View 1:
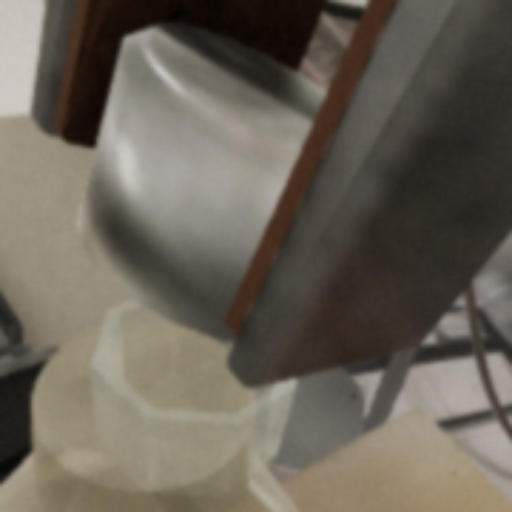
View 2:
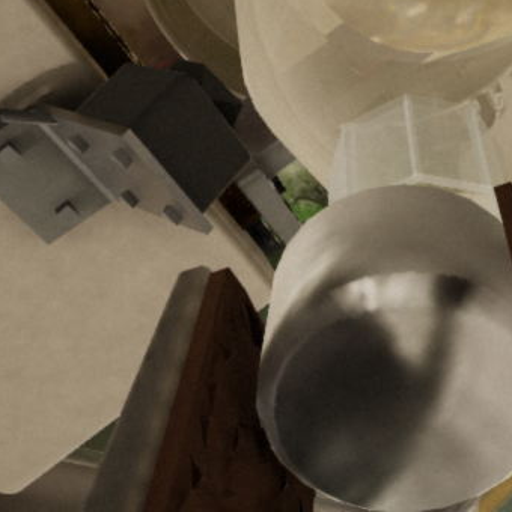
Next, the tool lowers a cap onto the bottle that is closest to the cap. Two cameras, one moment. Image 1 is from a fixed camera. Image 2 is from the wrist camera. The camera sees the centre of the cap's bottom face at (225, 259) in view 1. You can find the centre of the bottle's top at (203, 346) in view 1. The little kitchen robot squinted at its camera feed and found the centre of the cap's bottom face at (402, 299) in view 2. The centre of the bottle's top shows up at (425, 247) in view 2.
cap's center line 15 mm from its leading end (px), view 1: (273, 147)
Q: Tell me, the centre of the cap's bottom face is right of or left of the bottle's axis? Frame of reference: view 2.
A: left
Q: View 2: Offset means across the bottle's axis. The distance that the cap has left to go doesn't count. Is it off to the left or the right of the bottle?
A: left
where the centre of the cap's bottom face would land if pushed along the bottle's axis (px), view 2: (396, 234)
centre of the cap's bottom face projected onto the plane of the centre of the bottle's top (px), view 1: (218, 324)
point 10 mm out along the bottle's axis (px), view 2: (433, 306)
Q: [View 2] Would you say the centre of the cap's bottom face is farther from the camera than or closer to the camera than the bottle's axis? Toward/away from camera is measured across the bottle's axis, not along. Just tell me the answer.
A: closer
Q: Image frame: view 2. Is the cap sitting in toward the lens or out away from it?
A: in
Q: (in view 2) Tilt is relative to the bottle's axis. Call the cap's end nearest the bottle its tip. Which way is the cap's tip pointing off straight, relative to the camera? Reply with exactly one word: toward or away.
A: away
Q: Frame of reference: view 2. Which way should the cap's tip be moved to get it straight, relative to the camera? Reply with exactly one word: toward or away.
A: toward
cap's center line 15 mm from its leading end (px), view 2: (407, 381)
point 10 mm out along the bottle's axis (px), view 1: (208, 285)
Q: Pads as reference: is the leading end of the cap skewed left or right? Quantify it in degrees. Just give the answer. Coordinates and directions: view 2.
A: 0 degrees
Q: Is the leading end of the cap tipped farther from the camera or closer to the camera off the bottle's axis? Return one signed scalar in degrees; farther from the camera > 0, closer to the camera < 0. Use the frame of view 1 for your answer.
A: -6
